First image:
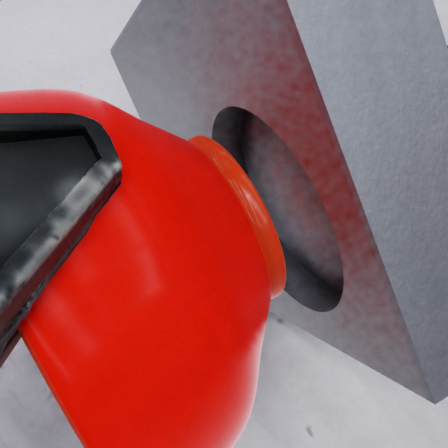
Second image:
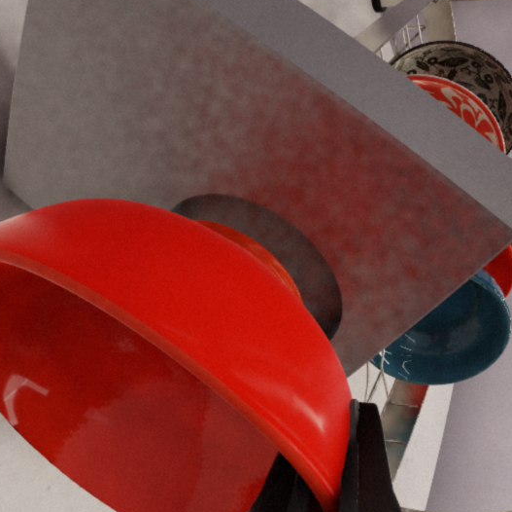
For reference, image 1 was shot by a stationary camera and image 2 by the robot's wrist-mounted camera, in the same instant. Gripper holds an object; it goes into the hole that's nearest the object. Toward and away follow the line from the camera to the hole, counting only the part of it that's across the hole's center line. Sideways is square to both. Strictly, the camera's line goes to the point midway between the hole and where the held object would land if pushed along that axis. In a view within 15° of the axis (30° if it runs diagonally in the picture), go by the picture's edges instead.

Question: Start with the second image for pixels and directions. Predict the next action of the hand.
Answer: Shift the object 3.0 mm right and 2.7 mm to the far side. Then slide it straight in.
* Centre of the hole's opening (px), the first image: x=269, y=212
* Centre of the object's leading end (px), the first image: x=235, y=216
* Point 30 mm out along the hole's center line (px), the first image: x=175, y=262
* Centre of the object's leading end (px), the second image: x=226, y=289
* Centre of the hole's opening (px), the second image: x=245, y=282
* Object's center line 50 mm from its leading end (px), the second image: x=128, y=422
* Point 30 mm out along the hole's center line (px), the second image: x=193, y=352
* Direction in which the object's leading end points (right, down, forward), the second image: [0.38, -0.57, 0.73]
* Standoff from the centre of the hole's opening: 8.4 mm
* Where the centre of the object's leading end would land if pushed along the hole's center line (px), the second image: x=240, y=271
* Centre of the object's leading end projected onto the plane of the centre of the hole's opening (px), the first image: x=261, y=203
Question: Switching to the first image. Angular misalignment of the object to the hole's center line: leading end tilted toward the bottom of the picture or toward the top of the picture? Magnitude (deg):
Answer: Up, 0.2 degrees
